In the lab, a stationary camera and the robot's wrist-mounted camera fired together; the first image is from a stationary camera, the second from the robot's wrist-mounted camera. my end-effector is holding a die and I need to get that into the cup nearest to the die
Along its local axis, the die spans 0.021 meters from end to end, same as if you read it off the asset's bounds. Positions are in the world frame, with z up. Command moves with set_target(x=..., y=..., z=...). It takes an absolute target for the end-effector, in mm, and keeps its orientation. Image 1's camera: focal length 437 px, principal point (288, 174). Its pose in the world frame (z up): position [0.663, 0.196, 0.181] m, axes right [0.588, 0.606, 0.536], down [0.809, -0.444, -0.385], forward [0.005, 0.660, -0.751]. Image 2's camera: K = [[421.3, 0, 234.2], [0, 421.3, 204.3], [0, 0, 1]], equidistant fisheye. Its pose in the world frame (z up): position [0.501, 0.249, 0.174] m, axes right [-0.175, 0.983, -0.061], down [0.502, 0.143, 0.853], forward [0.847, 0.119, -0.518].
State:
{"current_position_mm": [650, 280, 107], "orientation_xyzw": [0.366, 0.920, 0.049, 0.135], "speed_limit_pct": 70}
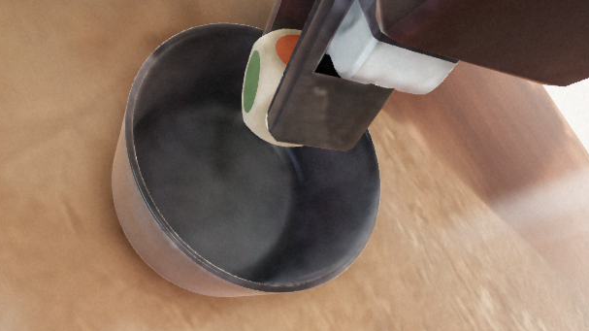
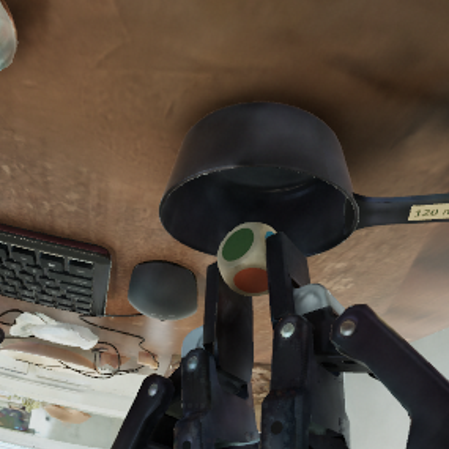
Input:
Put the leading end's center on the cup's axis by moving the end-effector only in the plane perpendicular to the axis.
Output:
set_target(x=654, y=282, z=107)
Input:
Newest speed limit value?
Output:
70%
